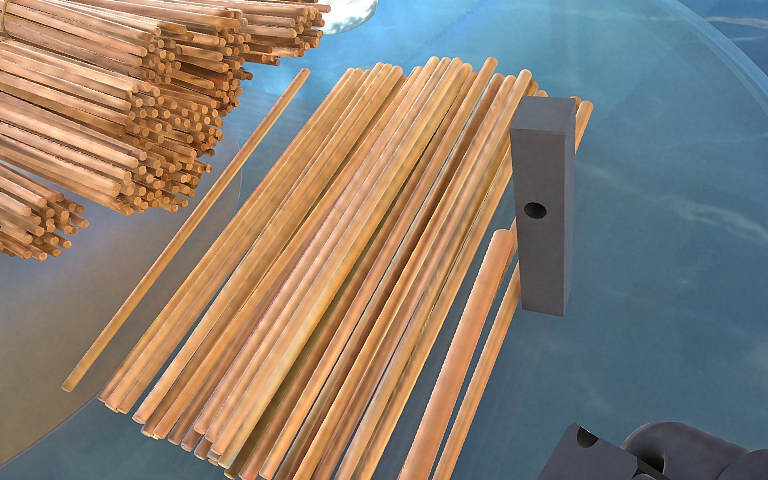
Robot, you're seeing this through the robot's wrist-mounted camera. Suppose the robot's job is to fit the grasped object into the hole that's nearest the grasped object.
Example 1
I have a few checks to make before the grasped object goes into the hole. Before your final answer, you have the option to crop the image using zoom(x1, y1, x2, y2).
zoom(460, 160, 590, 290)
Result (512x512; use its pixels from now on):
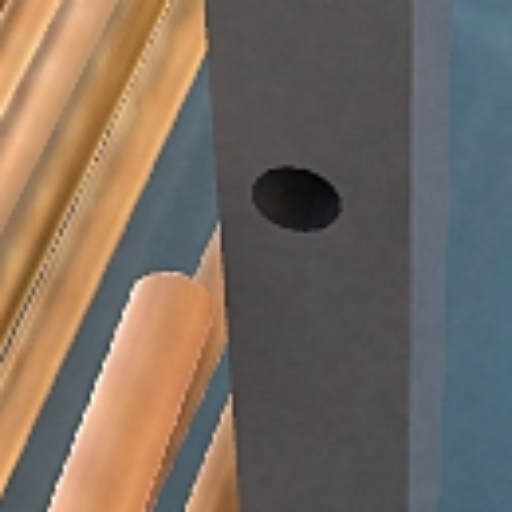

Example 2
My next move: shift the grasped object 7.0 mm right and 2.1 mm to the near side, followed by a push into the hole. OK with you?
Yes. It's already straight, so go ahead.

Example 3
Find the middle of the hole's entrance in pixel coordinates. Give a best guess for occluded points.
x=296, y=199

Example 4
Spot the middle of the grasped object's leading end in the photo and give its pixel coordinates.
x=174, y=298

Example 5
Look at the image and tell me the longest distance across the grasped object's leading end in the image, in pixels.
84

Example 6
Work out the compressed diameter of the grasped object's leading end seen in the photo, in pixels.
55

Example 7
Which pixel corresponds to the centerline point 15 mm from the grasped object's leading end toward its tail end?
x=126, y=428

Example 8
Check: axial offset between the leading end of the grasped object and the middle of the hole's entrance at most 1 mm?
No

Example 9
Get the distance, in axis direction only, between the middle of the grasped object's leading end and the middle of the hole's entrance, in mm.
13.4

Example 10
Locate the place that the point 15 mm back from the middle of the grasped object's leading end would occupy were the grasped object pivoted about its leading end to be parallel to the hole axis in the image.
x=128, y=429

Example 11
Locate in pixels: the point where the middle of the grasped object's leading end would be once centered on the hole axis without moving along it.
x=260, y=309

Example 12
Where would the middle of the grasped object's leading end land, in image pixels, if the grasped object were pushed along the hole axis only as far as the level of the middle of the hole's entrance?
x=213, y=190
